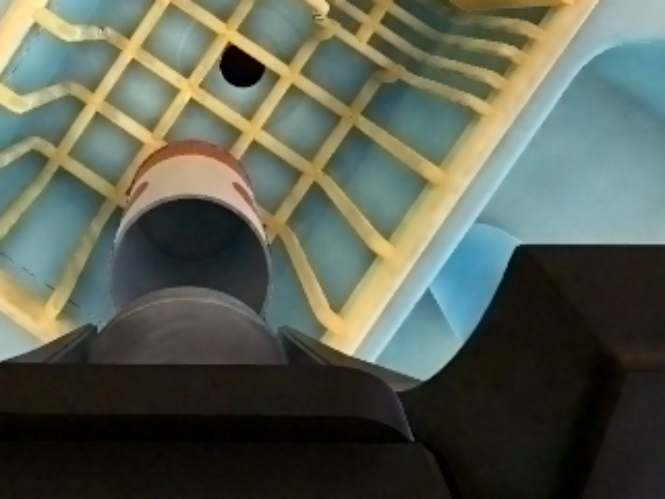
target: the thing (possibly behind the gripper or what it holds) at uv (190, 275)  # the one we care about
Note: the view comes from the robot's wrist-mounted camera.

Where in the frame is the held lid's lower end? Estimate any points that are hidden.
(186, 362)

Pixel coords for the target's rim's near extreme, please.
(192, 197)

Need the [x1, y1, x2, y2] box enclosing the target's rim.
[112, 197, 268, 352]

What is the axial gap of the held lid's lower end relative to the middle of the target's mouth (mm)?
23 mm

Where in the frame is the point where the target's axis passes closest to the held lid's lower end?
(188, 324)

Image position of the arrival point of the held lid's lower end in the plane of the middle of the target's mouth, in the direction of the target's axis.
(188, 307)

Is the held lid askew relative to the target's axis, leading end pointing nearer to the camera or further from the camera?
nearer

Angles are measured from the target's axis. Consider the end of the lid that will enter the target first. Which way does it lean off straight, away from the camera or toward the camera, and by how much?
Toward the camera, 12°

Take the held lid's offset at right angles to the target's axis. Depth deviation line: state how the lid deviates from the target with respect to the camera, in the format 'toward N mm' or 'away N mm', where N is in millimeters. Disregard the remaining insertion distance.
away 9 mm
